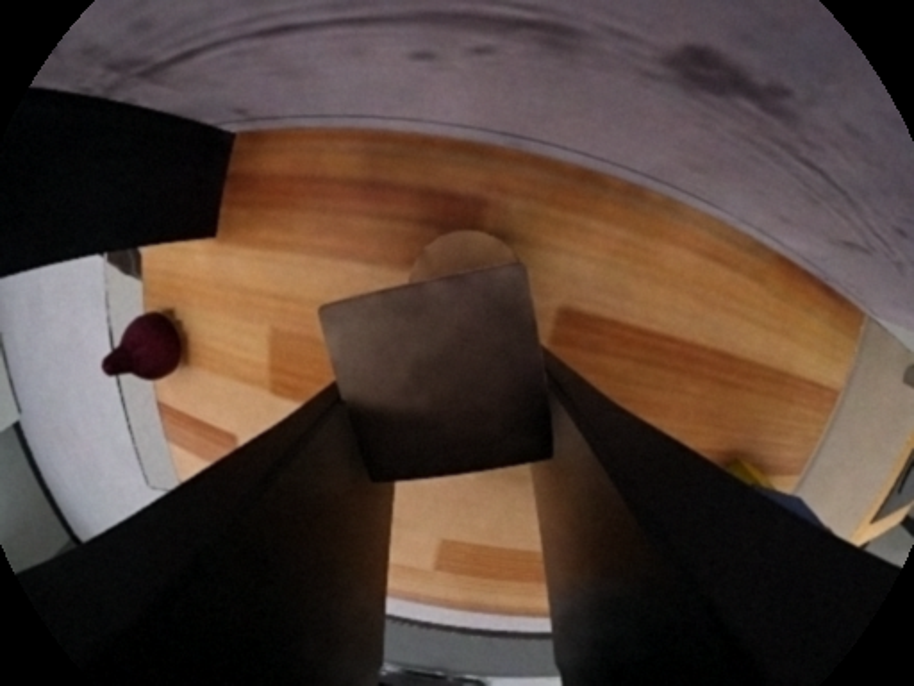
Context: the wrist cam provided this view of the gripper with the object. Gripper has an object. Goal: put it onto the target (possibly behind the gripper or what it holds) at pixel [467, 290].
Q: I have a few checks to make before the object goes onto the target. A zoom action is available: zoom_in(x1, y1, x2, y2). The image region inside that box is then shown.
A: zoom_in(250, 160, 570, 480)
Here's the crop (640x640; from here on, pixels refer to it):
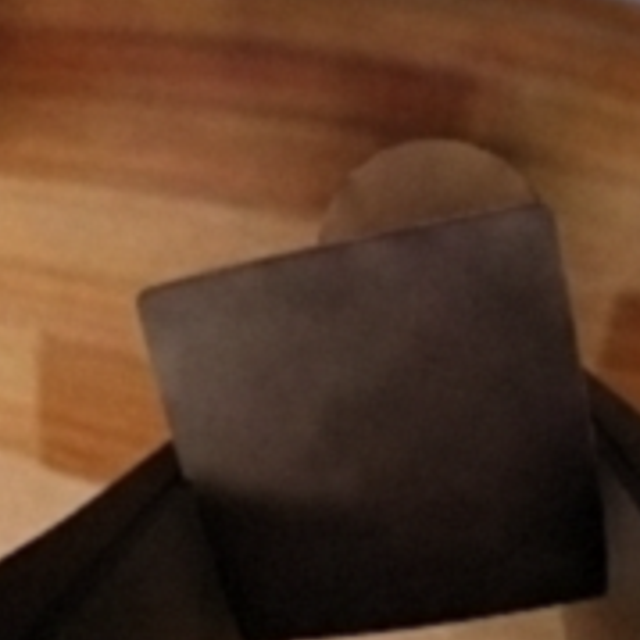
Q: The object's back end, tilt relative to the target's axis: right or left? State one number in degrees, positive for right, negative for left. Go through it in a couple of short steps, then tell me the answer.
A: Leading end at (393, 402)
10 mm back along its center line: (382, 442)
If it were straight, that would be at (379, 452)
The difference has a component of 2.9 px right
At about 14.08 px/mm, that's 2.9 / 14.08 = 0.2 mm
Its back end leans asin(0.2 / 10) = 1° that way, so its leading end points left
Final answer: +1
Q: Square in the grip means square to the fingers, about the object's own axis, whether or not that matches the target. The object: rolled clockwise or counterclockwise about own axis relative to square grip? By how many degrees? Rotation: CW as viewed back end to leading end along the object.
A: counterclockwise, 7°
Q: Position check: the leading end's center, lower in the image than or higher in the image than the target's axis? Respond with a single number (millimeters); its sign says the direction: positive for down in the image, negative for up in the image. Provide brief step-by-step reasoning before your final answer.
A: Leading end at (393, 402), target at (435, 259)
Gap along the axis ≈ 26.8 mm
Pushed straight on, it lands at (415, 324)
Its miss has a component of 64.7 px down in the image
Scale that way ≈ 8.17 px/mm
Offset = 64.7 / 8.17 = 7.9 mm
Final answer: +7.9
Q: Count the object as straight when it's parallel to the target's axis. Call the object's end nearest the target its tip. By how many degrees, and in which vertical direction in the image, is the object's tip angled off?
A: 5° down
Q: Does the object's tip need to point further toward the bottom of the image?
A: No
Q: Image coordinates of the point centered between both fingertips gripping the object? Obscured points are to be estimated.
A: (406, 384)
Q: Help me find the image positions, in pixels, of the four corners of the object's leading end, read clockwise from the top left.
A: (195, 273), (531, 200), (582, 521), (278, 570)
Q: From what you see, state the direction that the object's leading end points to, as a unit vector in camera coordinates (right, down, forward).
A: [0.05, -0.23, 0.97]
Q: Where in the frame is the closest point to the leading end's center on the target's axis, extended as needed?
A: (422, 311)
